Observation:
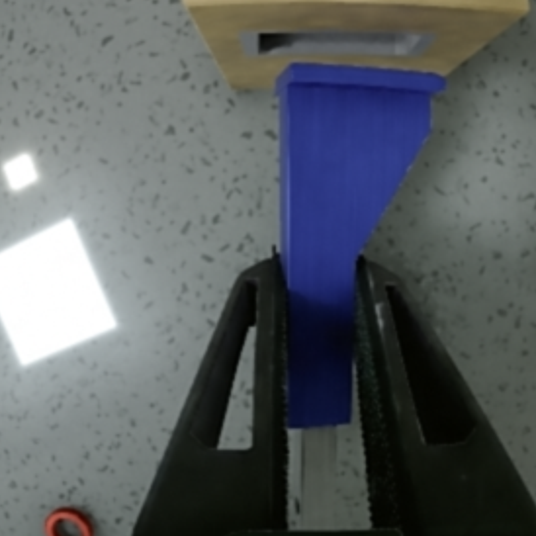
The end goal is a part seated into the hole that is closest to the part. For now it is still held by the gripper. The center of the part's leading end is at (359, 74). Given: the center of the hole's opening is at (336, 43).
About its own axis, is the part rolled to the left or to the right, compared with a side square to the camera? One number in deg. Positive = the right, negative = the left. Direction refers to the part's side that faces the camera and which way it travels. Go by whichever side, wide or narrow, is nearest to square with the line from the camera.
+20
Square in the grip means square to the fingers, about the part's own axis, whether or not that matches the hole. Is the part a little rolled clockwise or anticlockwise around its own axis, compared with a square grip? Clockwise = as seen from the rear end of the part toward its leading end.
clockwise
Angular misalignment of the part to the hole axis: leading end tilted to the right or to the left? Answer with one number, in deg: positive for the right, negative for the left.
0
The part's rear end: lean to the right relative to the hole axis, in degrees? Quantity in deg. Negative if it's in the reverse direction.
0
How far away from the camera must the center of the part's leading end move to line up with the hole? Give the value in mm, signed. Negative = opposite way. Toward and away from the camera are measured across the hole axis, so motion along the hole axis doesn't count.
+1.2
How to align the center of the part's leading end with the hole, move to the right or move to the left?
left
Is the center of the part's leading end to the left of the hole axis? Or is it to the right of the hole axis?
right
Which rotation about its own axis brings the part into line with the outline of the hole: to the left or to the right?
left
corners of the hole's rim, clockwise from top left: (254, 33), (422, 35), (406, 55), (258, 54)
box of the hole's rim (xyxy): [254, 33, 422, 55]
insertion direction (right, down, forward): [-0.02, -0.99, -0.16]
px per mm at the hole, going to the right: 4.7
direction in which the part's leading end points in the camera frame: [-0.01, -0.99, -0.16]
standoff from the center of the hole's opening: 7.3 mm
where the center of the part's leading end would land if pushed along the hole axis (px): (358, 41)
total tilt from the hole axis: 1 degree
